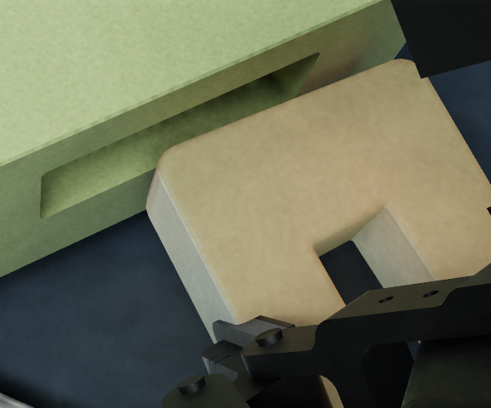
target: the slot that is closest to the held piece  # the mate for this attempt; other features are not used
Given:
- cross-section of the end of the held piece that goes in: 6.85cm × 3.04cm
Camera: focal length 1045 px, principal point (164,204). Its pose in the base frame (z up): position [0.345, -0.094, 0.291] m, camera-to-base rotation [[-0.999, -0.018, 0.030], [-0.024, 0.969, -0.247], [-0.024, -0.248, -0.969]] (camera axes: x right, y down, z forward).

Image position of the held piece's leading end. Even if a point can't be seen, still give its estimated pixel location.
(272,124)
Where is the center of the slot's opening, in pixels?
(177,137)
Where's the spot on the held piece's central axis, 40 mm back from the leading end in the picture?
(348,274)
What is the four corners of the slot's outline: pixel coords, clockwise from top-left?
(41,174), (322,50), (289,107), (39,220)
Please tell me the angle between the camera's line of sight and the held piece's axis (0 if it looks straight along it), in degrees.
75°
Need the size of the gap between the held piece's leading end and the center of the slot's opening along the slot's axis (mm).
6 mm
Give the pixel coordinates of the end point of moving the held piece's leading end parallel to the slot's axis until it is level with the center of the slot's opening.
(260,104)
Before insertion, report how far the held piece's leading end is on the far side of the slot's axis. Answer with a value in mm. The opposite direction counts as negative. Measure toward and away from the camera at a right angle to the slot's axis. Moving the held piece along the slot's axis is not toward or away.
11
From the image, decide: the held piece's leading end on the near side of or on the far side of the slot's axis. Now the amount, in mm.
far side, 11 mm
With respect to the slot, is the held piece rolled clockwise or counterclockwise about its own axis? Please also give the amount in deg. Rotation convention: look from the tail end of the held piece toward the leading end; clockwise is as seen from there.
counterclockwise, 1°
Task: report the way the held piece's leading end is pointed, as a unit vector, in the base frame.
[0.44, -0.90, 0.01]
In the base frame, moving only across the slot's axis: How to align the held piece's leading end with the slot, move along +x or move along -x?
+x
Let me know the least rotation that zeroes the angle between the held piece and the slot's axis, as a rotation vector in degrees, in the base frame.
[0, 0, 3]
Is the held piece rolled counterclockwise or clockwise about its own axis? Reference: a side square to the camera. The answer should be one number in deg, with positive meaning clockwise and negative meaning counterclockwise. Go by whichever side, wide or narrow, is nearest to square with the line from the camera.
21
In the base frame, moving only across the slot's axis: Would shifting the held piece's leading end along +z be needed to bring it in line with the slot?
yes
